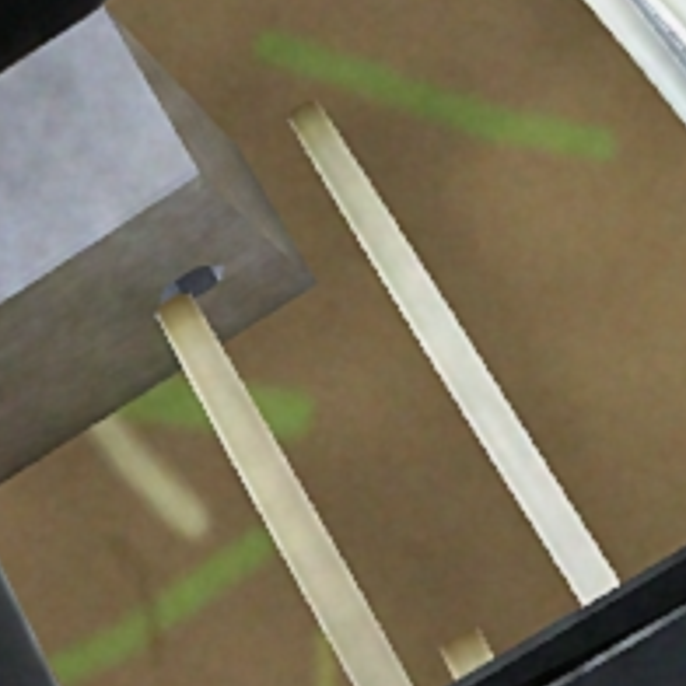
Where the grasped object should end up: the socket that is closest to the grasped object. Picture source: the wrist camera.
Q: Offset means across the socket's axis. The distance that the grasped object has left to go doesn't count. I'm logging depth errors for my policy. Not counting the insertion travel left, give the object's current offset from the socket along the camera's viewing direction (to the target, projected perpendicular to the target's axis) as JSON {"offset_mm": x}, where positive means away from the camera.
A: {"offset_mm": -4.5}
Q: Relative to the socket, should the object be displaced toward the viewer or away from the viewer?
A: Away from the viewer
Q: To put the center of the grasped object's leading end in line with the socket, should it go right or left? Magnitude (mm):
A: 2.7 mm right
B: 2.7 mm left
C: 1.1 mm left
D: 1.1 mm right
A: A
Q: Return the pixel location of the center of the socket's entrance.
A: [192, 285]
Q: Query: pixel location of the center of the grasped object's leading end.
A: [172, 303]
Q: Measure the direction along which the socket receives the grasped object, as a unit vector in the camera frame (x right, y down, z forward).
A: [-0.48, -0.84, 0.25]
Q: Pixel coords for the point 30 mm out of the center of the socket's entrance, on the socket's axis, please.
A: [332, 532]
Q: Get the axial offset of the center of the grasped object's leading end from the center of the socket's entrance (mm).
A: 2.3 mm
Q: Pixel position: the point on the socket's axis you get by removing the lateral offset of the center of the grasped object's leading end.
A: [202, 303]
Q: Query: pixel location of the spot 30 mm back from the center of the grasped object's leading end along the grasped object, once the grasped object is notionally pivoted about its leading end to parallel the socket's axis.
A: [315, 559]
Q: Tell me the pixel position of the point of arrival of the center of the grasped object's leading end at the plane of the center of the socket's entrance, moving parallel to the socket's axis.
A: [162, 284]
